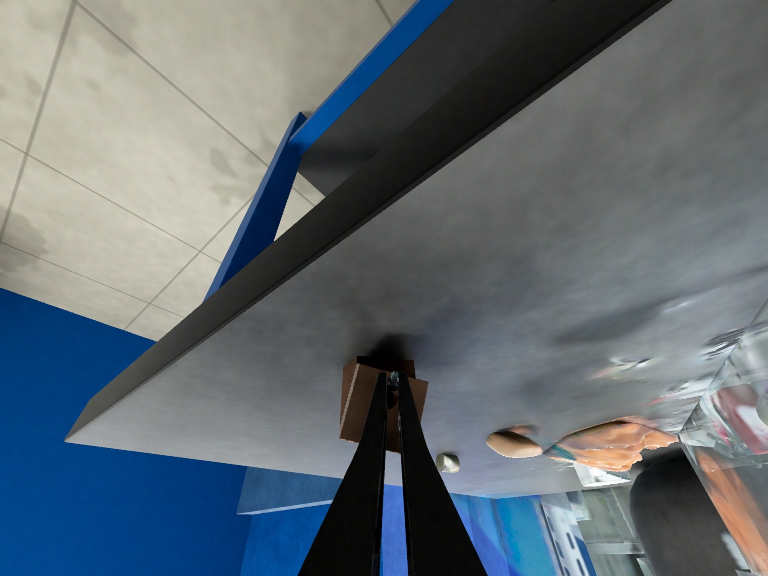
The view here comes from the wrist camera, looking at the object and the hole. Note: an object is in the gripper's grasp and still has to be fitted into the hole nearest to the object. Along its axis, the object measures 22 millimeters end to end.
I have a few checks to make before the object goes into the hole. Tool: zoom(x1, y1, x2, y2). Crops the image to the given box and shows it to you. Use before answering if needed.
zoom(340, 330, 440, 430)
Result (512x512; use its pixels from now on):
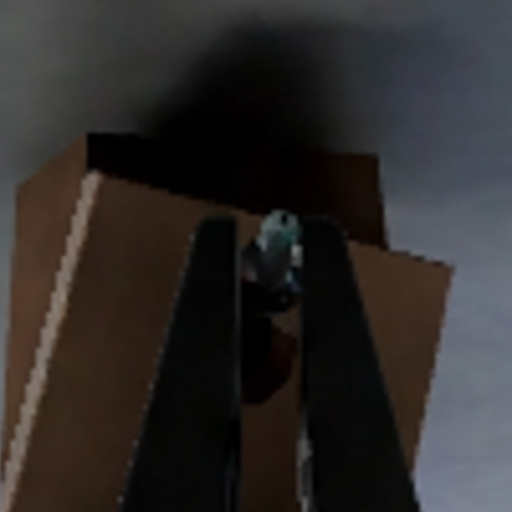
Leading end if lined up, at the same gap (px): (249, 352)
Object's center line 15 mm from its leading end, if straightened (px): (300, 290)
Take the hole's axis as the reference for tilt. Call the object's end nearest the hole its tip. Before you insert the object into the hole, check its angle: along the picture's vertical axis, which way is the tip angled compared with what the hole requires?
Down
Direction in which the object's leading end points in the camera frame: [-0.02, 0.47, 0.88]
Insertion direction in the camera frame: [-0.14, 0.26, 0.96]
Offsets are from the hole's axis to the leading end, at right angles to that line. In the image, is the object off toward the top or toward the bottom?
Top
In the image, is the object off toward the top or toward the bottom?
Top
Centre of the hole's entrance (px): (238, 344)
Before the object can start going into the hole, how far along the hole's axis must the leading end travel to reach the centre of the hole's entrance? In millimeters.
Can't tell exactly when looking along the axis: probably 0 to 14 mm. A look from the side would help.
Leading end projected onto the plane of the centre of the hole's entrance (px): (257, 274)
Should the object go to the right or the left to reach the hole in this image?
The left
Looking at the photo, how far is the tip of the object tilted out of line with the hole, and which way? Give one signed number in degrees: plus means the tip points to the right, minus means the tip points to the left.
7°
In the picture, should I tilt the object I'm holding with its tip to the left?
Yes
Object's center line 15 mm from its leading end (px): (276, 248)
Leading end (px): (269, 279)
